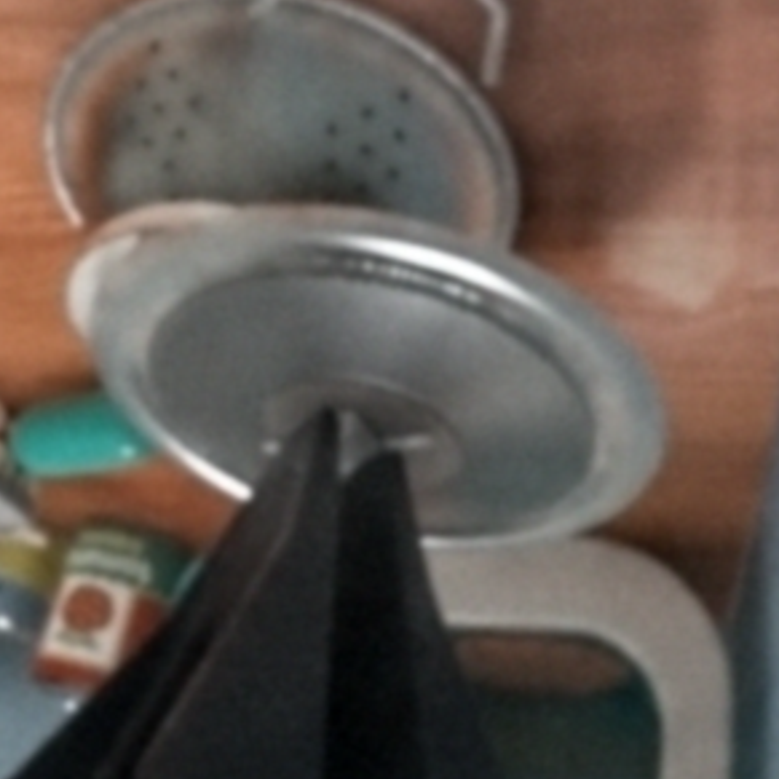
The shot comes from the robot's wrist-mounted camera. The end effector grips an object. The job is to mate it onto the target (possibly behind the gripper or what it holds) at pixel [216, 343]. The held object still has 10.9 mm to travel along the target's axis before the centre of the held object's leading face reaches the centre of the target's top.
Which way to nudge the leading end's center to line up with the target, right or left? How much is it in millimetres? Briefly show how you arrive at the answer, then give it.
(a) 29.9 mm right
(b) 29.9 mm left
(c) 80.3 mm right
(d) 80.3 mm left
Leading end at (366, 420), target at (216, 343)
Gap along the axis ≈ 10.9 mm
Pushed straight on, it lands at (376, 370)
Its miss has a component of 161.5 px right
Scale that way ≈ 5.4 px/mm
Offset = 161.5 / 5.4 = 29.9 mm
Answer: b
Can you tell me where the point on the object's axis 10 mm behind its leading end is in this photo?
(353, 470)
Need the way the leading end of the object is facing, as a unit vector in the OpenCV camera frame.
[0.21, -0.79, 0.58]
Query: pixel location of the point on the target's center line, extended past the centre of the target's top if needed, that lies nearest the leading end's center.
(200, 391)
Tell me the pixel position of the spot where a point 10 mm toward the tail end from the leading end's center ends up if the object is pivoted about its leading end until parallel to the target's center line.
(356, 470)
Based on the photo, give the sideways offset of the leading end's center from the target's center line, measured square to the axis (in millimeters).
30.4
